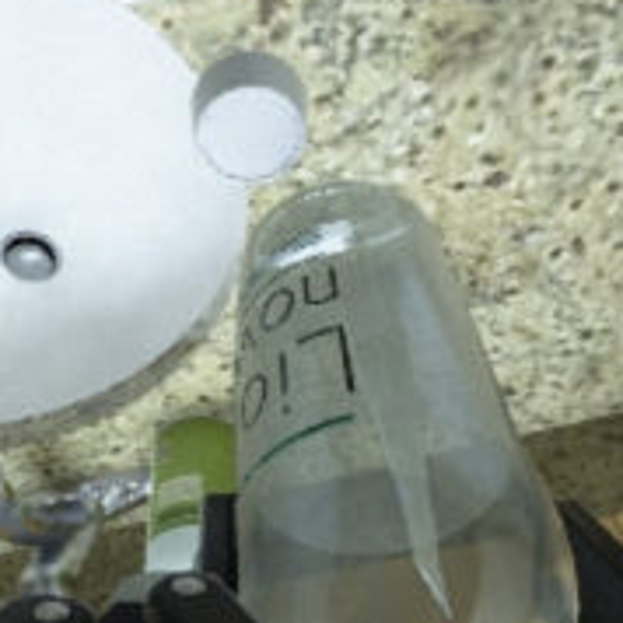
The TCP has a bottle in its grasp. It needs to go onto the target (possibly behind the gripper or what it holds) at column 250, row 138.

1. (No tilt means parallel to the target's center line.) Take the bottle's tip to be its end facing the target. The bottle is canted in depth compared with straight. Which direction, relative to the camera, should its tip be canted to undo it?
Toward the camera

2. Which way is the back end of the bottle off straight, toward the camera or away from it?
Toward the camera, by 6°.

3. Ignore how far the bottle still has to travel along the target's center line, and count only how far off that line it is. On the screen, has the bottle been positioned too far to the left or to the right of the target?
It has been positioned too far to the right.

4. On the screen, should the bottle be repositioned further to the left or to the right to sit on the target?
It should be repositioned further to the left.

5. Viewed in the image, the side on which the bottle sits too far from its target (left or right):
Right

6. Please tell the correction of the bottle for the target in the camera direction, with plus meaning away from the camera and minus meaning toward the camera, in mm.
-24 mm

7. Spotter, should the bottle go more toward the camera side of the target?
Yes
